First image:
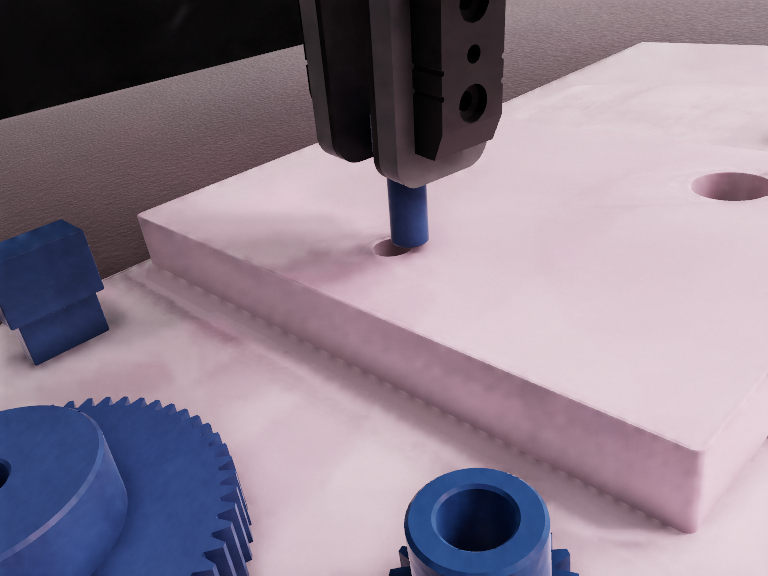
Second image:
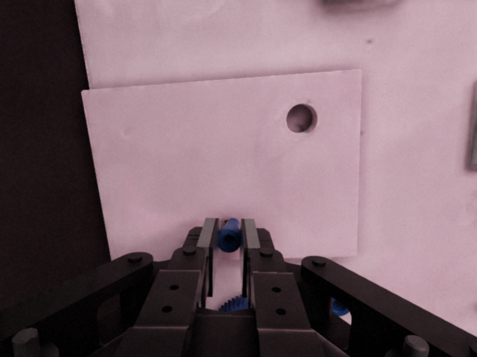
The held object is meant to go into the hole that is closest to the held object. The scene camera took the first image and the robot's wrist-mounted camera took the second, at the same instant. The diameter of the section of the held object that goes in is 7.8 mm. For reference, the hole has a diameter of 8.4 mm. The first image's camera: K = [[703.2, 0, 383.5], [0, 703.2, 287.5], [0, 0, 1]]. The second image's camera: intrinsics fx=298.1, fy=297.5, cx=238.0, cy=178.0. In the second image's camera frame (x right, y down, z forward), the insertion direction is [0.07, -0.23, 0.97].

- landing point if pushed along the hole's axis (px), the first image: [410, 246]
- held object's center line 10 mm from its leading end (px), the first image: [407, 194]
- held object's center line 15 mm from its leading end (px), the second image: [230, 233]
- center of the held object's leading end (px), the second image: [233, 224]
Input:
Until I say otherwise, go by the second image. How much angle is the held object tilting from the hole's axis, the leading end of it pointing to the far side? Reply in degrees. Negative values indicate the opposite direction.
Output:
4
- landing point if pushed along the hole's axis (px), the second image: [233, 223]
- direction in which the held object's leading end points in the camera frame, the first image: [0.07, 0.89, 0.44]
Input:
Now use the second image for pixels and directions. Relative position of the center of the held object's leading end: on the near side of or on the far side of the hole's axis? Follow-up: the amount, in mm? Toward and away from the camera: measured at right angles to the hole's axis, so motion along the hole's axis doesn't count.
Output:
2.8 mm to the near side
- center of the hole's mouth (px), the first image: [393, 246]
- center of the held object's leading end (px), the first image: [410, 241]
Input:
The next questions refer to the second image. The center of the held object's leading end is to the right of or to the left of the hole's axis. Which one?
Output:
right
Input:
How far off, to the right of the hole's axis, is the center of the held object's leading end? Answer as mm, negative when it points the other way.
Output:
2.6
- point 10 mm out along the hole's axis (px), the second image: [226, 233]
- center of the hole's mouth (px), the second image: [227, 226]
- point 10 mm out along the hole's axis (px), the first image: [386, 201]
